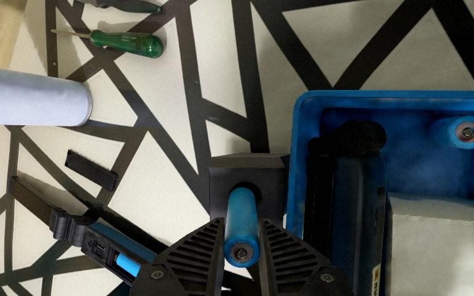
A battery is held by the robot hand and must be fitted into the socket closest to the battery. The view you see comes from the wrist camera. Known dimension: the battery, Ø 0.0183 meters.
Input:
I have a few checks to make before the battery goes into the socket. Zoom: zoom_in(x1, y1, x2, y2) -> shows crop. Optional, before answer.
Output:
zoom_in(200, 150, 300, 250)
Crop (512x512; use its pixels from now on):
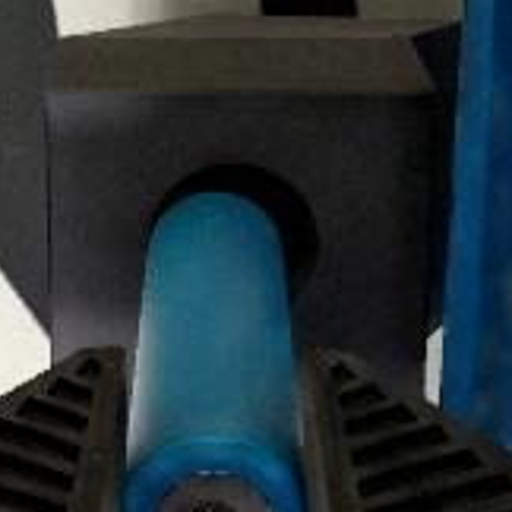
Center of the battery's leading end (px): x=215, y=253
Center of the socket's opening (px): x=232, y=245
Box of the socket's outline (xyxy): [146, 163, 319, 325]
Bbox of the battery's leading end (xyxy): [148, 190, 282, 315]
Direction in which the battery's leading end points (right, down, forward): [0.02, -0.24, 0.97]
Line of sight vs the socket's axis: 22.5°
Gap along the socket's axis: 1.3 mm
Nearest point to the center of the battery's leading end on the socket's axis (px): x=232, y=249
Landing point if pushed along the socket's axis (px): x=214, y=249
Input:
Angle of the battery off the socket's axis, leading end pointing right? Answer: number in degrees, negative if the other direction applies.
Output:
1.0
